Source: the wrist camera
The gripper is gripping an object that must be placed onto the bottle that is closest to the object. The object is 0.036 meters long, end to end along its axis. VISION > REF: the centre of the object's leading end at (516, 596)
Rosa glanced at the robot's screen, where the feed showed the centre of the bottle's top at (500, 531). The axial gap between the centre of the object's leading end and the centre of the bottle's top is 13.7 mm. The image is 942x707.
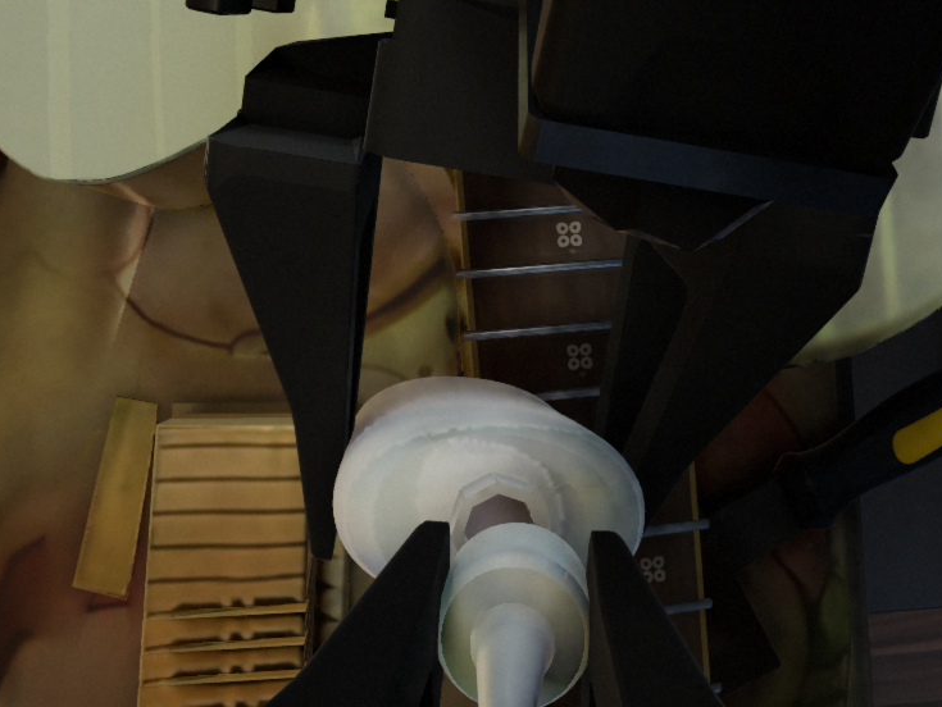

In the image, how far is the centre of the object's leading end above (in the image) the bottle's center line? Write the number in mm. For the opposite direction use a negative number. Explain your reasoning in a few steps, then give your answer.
Leading end at (516, 596), bottle at (500, 531)
Gap along the axis ≈ 13.7 mm
Pushed straight on, it lands at (503, 565)
Its miss has a component of 33.2 px toward the bottom of the picture
Scale that way ≈ 8.18 px/mm
Offset = 33.2 / 8.18 = 4.1 mm
Answer: -4.1

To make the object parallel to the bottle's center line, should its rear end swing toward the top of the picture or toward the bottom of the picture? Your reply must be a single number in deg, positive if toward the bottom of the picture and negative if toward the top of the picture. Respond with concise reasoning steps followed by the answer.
Leading end at (516, 596)
20 mm back along its center line: (509, 678)
If it were straight, that would be at (542, 658)
The difference has a component of 19.6 px toward the bottom of the picture
At about 11.38 px/mm, that's 19.6 / 11.38 = 1.7 mm
Its rear end leans asin(1.7 / 20) = 5° that way, so its leading end points toward the top of the picture
Answer: -5

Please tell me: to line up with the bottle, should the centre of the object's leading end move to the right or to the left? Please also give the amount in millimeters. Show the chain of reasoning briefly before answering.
Leading end at (516, 596), bottle at (500, 531)
Gap along the axis ≈ 13.7 mm
Pushed straight on, it lands at (503, 565)
Its miss has a component of 2.8 px to the right
Scale that way ≈ 7.91 px/mm
Offset = 2.8 / 7.91 = 0.4 mm
Answer: 0.4 mm left

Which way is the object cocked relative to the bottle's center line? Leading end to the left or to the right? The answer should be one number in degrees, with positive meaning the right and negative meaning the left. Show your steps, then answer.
Leading end at (516, 596)
20 mm back along its center line: (509, 678)
If it were straight, that would be at (542, 658)
The difference has a component of 32.4 px to the left
At about 10.85 px/mm, that's 32.4 / 10.85 = 3.0 mm
Its rear end leans asin(3.0 / 20) = 9° that way, so its leading end points to the right
Answer: 9

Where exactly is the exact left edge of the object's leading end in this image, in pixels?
(443, 594)

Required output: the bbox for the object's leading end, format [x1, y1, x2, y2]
[443, 522, 589, 669]

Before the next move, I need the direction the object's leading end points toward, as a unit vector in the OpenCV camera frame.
[0.02, 0.01, 1.00]

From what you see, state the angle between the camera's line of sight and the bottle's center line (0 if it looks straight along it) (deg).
13
